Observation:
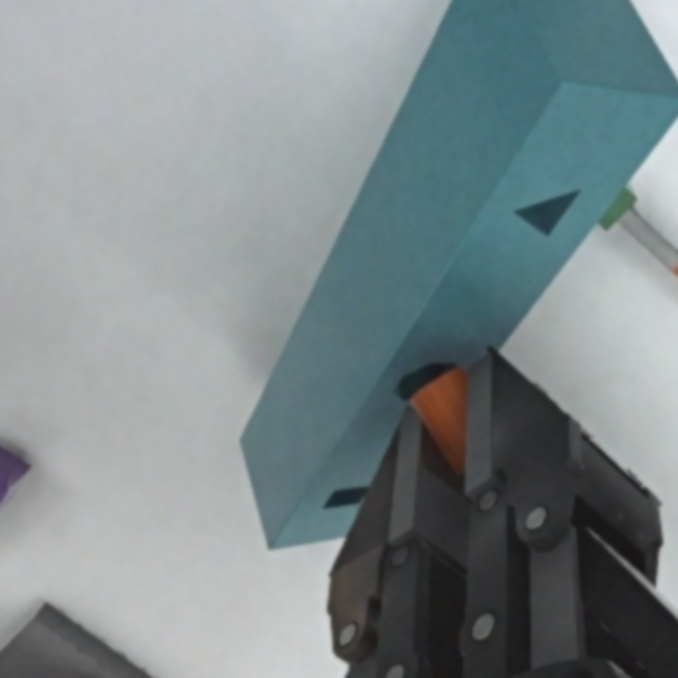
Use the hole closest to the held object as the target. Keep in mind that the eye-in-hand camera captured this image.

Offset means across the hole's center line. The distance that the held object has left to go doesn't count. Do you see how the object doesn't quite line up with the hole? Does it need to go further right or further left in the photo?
It needs to go further left.
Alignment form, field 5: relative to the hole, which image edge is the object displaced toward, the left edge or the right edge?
Right edge
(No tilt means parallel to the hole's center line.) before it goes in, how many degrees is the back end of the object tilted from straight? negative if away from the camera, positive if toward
-19°
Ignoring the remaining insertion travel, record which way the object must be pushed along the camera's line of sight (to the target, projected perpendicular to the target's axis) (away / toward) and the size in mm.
Away, 7 mm
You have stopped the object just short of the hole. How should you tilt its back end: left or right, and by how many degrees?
Left, 12°
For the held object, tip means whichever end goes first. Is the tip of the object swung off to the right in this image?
No.
